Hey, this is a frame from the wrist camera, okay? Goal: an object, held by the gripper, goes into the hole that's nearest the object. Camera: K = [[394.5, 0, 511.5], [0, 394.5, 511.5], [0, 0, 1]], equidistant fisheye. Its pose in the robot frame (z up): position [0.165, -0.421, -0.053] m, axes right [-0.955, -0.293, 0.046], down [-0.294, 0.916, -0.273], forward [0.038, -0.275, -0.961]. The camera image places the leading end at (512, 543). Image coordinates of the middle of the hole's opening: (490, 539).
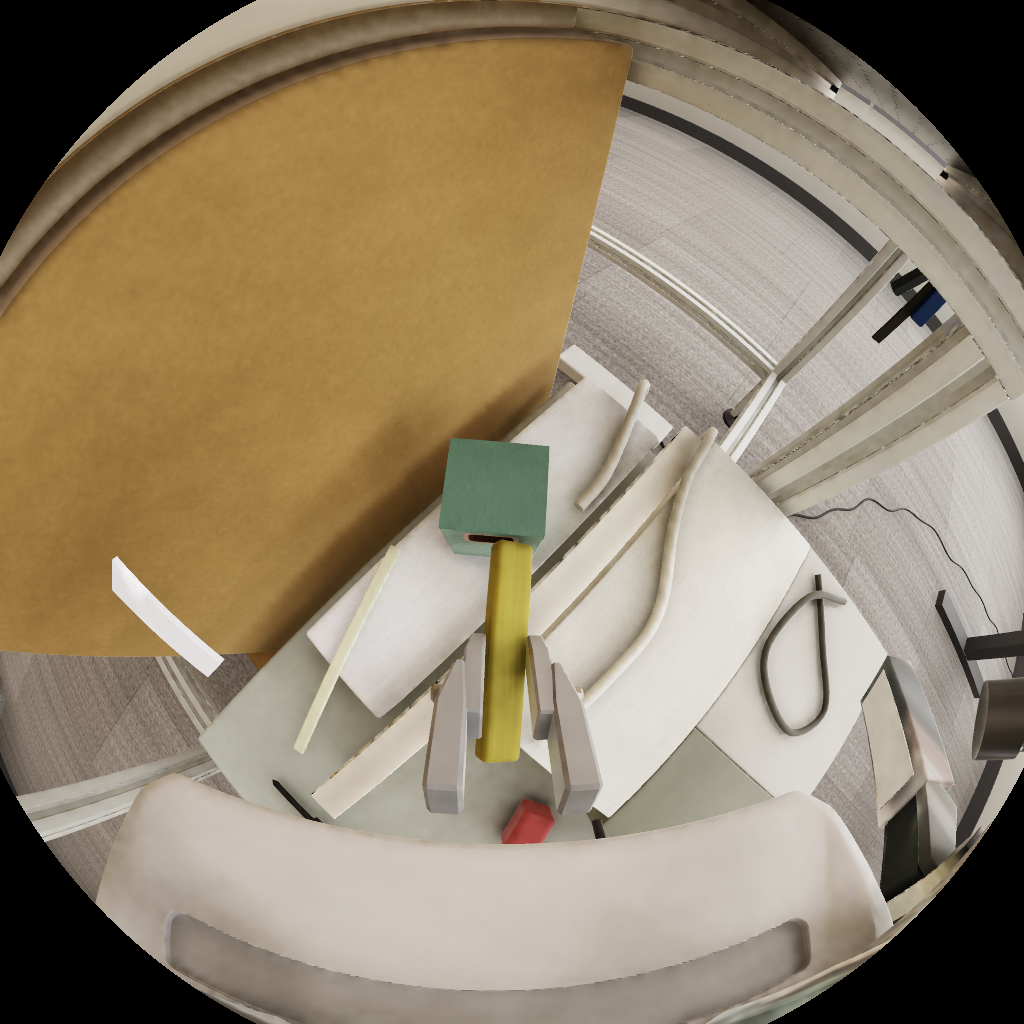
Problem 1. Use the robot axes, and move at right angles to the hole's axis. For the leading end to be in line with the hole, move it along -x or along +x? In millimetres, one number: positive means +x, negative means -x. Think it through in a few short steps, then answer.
Move right ≈ -10.8 mm, along [-0.98, -0.22, 0.00]
Move farther from the camera ≈ 3.6 mm, along [0.00, 0.00, -1.00]
x: -10.8 × -0.98 + 3.6 × 0.0 = 10.6 mm
Answer: 10.6

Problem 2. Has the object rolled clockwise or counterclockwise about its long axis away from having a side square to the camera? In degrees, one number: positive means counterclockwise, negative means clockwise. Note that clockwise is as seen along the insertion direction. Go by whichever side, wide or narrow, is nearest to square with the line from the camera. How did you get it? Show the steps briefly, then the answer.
Across its leading end, its midline runs from (495, 540) to (528, 547)
Square to the camera, that would run from (493, 542) to (530, 545)
So it's rolled about 24° clockwise
Answer: -24

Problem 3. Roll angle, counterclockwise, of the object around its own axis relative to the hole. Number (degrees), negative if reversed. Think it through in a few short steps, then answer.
Across its leading end, its midline runs from (495, 540) to (528, 547)
Matched to the hole, that would run from (493, 542) to (530, 545)
So it's rolled about 23° clockwise
Answer: -23

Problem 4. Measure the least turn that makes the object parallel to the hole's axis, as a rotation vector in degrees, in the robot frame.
[-5, -1, 0]

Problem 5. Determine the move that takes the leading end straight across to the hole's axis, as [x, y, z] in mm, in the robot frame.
[10.5, 2.4, -3.6]

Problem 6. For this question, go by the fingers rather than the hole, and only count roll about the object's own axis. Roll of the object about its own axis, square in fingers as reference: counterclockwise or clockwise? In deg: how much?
21° clockwise

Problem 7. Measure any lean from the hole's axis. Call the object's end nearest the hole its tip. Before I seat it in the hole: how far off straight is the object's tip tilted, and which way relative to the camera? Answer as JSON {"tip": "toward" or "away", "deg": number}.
{"tip": "away", "deg": 5}

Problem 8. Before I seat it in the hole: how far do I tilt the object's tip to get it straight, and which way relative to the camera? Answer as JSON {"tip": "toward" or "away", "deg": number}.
{"tip": "toward", "deg": 5}

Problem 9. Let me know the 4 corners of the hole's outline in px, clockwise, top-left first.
(466, 534), (514, 538), (513, 544), (469, 540)

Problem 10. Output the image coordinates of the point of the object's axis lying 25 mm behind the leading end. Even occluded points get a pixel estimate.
(508, 594)

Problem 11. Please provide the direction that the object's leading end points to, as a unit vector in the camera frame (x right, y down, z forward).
[0.07, -0.93, 0.36]

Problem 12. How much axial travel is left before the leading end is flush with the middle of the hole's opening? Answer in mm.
2.0 mm

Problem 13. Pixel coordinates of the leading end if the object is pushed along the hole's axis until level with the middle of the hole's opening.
(512, 539)

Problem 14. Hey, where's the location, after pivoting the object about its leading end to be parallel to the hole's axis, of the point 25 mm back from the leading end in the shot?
(508, 594)
